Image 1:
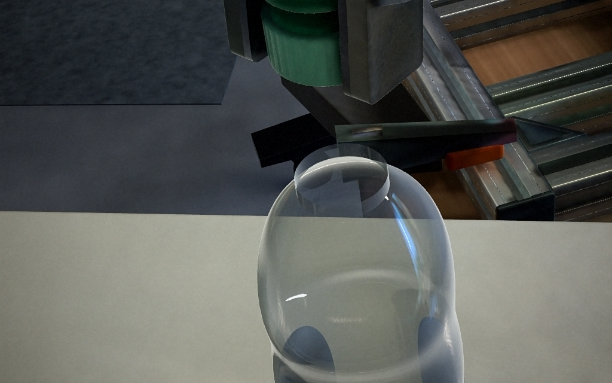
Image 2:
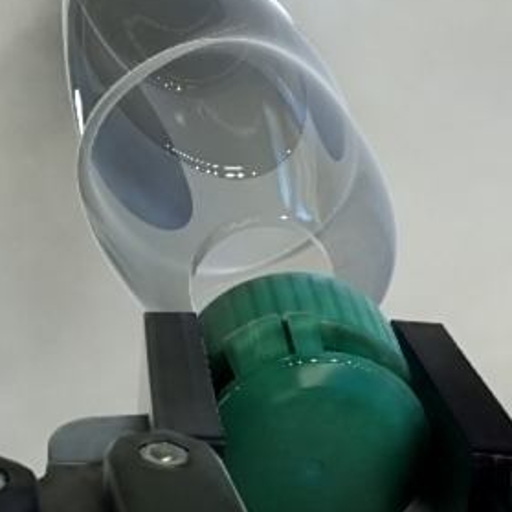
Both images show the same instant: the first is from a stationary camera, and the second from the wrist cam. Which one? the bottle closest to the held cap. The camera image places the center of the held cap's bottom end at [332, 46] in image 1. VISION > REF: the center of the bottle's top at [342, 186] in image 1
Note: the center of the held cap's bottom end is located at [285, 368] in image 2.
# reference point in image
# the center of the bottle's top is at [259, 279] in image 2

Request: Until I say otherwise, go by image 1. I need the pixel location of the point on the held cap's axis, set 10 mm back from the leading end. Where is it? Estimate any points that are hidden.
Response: [327, 10]
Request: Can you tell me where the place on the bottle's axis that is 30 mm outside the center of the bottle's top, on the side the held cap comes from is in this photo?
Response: [328, 90]
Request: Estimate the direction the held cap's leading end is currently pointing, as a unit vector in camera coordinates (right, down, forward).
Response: [0.14, 0.73, 0.67]
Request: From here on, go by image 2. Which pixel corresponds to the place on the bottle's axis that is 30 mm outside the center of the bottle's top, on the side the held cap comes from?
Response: [288, 376]
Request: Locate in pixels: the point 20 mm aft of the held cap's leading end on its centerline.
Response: [311, 457]
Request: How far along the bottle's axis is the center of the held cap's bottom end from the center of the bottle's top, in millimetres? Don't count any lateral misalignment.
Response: 38 mm
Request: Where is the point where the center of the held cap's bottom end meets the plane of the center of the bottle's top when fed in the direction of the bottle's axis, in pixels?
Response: [248, 247]
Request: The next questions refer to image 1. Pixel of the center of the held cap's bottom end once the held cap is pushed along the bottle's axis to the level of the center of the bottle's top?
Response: [349, 169]
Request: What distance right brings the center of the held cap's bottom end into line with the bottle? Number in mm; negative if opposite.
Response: -2
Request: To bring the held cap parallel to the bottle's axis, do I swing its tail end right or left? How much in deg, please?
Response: 0 deg
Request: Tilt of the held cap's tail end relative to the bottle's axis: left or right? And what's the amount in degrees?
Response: 0 deg
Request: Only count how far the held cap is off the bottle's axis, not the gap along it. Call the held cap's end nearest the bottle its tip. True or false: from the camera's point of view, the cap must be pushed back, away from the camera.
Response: False
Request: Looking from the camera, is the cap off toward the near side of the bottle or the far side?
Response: Far side
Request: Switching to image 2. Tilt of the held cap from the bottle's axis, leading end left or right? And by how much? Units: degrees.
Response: 0 deg
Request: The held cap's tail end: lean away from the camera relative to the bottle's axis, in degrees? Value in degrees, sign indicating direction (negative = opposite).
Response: 0
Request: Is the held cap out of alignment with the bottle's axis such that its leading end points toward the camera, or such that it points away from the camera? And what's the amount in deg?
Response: 0 deg
